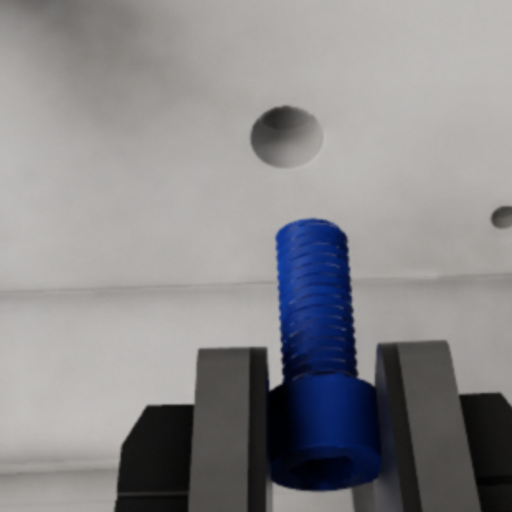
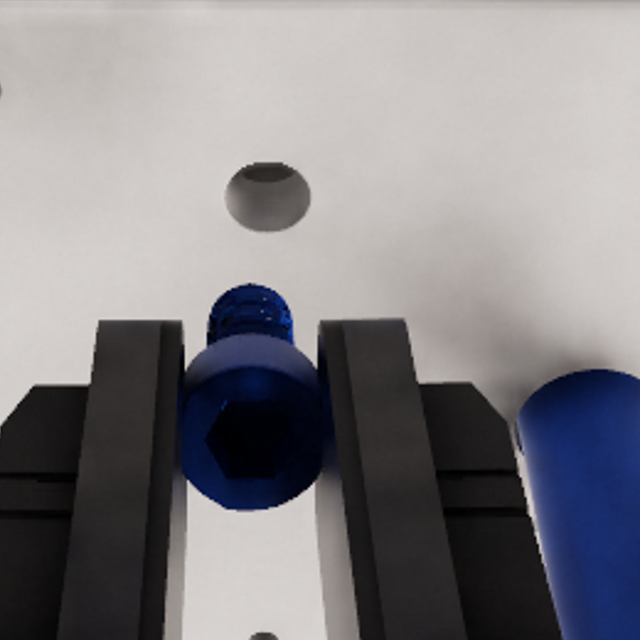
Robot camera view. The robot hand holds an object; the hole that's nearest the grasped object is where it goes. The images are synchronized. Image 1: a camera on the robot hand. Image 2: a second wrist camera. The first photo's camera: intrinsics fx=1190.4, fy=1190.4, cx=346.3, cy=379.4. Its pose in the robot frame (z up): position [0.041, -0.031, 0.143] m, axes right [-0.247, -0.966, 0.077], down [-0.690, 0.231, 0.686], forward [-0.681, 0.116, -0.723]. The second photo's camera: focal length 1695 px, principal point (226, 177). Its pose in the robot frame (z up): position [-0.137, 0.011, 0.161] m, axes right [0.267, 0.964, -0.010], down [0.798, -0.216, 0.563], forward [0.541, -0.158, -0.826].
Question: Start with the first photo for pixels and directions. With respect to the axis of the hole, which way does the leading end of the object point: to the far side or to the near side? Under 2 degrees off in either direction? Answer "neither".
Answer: Near side
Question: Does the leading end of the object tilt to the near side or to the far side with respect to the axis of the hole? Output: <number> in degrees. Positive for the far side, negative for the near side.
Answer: -20
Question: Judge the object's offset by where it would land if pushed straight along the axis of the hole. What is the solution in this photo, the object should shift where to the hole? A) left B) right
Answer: A
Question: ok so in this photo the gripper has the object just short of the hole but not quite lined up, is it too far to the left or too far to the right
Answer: too far to the right
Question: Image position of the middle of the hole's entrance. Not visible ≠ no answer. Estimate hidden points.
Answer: (287, 138)
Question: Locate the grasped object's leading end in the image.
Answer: (311, 237)
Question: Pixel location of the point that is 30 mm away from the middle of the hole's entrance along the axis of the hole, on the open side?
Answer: (298, 290)
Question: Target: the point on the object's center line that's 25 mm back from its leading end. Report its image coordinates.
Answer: (324, 441)
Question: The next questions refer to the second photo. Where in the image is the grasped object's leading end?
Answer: (250, 323)
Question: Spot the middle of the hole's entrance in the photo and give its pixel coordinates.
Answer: (267, 198)
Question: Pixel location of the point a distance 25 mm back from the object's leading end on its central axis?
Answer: (251, 424)
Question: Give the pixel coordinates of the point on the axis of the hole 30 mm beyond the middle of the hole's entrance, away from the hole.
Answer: (271, 388)
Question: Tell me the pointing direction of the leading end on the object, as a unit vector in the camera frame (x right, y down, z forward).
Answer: [0.01, -0.25, 0.97]
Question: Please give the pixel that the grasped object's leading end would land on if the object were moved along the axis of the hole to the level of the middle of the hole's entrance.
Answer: (249, 198)
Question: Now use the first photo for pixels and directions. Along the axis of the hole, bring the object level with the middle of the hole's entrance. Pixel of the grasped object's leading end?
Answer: (302, 138)
